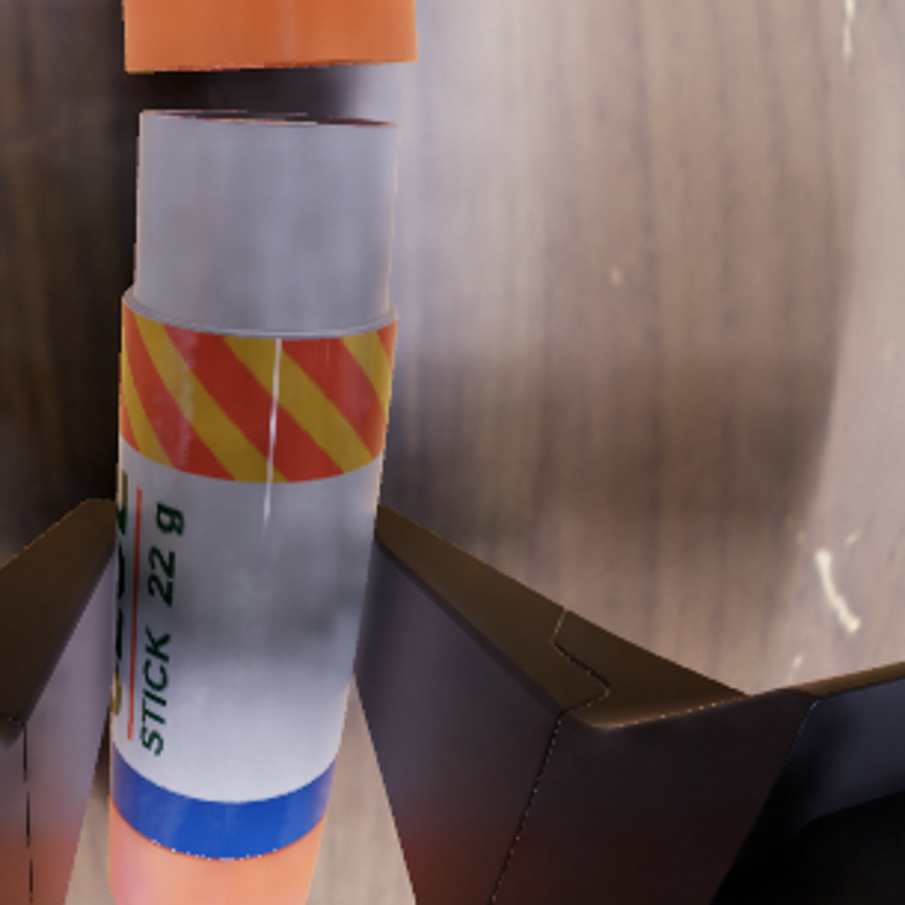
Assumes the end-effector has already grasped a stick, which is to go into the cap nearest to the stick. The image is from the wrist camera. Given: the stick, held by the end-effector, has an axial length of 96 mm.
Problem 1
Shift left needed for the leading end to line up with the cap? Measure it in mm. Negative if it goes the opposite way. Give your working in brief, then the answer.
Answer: Leading end at (270, 116), cap at (272, 65)
Gap along the axis ≈ 4.8 mm
Pushed straight in, it lands at (267, 65)
Its miss has a component of 4.4 px left
Scale that way ≈ 10.62 px/mm
Offset = 4.4 / 10.62 = 0.4 mm
So: -0.4

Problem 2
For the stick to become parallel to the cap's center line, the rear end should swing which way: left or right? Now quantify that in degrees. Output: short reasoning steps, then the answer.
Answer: Leading end at (270, 116)
50 mm back along its center line: (239, 590)
If it were straight, that would be at (276, 591)
The difference has a component of 36.8 px left
At about 9.27 px/mm, that's 36.8 / 9.27 = 4.0 mm
Its rear end leans asin(4.0 / 50) = 5° that way, so its leading end points right
So: right, 5°

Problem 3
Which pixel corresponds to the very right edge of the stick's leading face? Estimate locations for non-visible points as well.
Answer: (399, 123)

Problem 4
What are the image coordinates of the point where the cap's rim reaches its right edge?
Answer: (407, 62)

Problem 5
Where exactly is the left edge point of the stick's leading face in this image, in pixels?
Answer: (140, 111)
